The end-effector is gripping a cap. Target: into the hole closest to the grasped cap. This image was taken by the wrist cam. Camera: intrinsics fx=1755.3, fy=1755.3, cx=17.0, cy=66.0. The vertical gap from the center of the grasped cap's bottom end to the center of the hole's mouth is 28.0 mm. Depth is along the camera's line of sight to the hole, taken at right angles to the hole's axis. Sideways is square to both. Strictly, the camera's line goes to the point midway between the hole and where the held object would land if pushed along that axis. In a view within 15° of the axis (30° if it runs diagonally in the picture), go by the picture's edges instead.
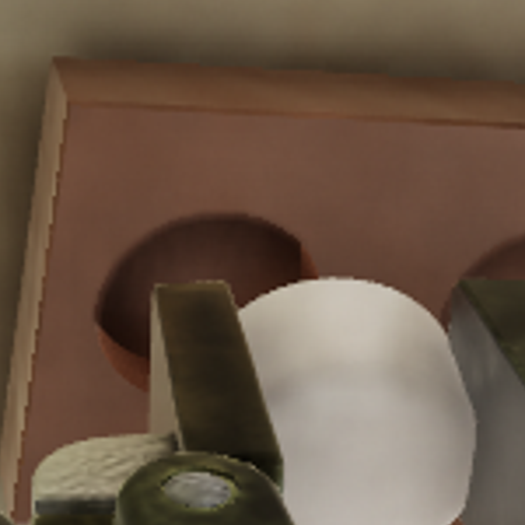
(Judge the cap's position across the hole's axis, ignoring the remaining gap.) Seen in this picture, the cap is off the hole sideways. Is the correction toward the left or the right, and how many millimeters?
Toward the left, 8.2 mm
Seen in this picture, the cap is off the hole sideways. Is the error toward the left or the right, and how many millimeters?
Toward the right, 8.2 mm
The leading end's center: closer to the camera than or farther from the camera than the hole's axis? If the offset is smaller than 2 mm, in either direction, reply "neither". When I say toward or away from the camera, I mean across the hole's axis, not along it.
Closer
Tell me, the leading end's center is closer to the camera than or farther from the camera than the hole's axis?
Closer
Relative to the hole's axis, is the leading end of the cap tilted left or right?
Right
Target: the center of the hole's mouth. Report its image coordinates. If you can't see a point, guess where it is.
(209,309)
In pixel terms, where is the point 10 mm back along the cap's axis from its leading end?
(344,444)
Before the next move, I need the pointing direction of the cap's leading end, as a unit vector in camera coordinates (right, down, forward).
[0.01, -0.45, 0.89]
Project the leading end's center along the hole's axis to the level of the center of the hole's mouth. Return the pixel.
(256,240)
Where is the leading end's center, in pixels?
(328,378)
